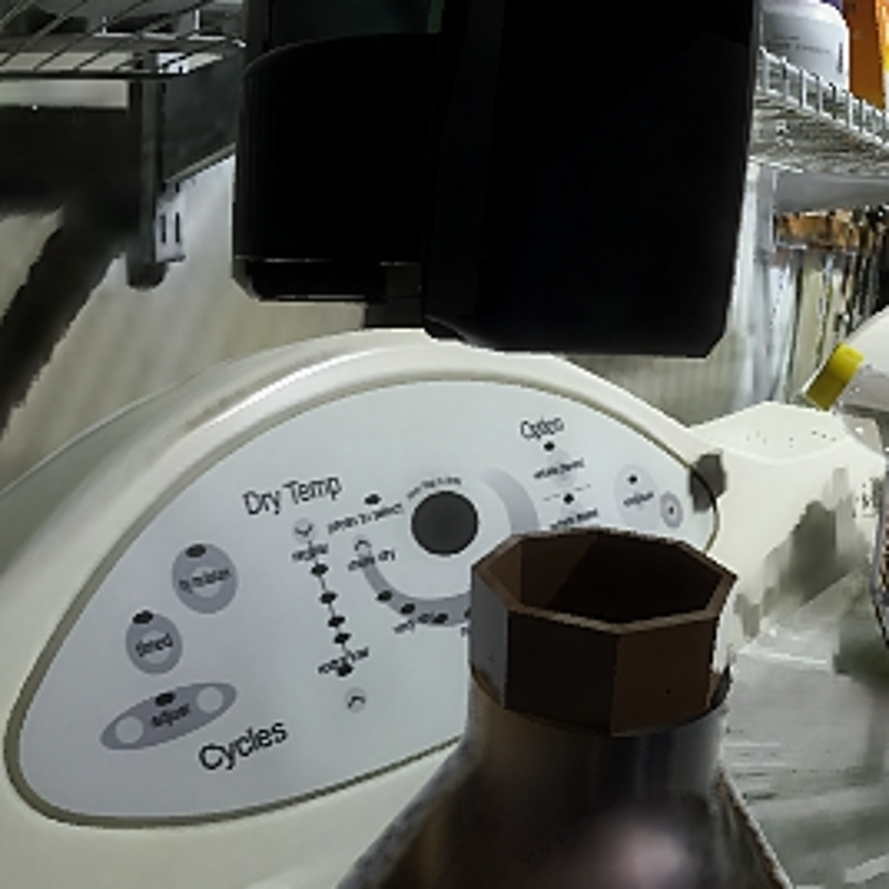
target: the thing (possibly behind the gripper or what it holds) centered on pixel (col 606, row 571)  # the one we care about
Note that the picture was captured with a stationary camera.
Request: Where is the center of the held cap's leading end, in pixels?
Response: (424, 255)

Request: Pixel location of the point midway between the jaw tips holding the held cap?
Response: (429, 327)

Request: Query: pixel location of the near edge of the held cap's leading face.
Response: (395, 264)

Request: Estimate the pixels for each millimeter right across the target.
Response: 10.6

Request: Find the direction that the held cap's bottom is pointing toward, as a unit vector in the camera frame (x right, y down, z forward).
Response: [-0.05, 0.94, 0.34]

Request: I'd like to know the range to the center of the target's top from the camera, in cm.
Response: 8.2 cm

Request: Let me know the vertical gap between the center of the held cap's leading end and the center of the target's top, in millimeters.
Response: 28.6 mm

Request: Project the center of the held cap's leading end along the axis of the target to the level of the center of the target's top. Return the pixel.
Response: (421, 582)

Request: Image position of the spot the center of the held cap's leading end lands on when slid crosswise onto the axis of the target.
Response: (628, 261)

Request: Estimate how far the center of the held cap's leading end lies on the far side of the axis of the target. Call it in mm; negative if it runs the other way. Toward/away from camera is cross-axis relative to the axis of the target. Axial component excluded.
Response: -4.4

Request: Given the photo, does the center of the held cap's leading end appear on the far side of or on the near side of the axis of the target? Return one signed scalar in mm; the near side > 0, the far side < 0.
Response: 4.4

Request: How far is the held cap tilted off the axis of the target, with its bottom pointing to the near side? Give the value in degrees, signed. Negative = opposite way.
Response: 0

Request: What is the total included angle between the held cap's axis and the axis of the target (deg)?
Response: 1°
